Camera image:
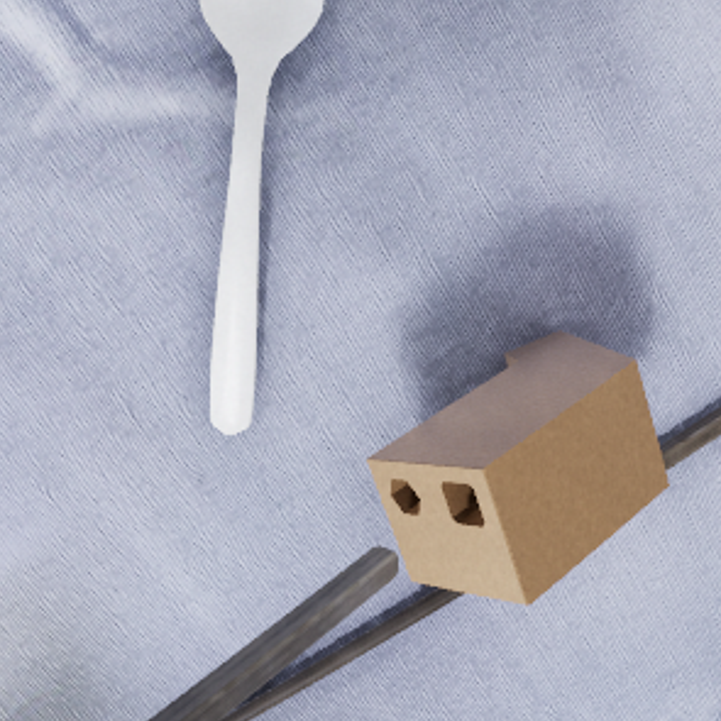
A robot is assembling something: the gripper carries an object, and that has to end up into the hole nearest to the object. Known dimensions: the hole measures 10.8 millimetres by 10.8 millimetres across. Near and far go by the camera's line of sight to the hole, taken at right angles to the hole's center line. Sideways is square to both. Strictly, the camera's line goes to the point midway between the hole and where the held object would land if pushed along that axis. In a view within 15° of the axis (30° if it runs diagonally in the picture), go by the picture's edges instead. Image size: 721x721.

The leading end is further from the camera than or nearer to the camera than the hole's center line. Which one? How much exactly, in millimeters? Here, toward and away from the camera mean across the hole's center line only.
Nearer, 6.6 mm

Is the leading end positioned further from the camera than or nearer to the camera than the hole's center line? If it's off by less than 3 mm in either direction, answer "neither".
Nearer

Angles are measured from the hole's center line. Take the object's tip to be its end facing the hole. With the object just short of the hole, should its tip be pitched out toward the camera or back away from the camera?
Out toward the camera

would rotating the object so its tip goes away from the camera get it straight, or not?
no

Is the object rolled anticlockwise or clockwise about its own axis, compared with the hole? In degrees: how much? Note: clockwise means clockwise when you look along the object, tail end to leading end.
Can't tell exactly from this view: probably between 25 degrees clockwise and 11 degrees anticlockwise. I'd look again from closer, or from another side.
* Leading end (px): (390, 557)
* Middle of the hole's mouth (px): (462, 504)
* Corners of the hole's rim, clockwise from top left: (438, 481), (472, 484), (486, 527), (453, 523)
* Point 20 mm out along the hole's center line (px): (399, 549)
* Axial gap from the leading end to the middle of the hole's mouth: 26.9 mm
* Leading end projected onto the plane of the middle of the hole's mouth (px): (477, 494)
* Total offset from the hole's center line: 6.6 mm
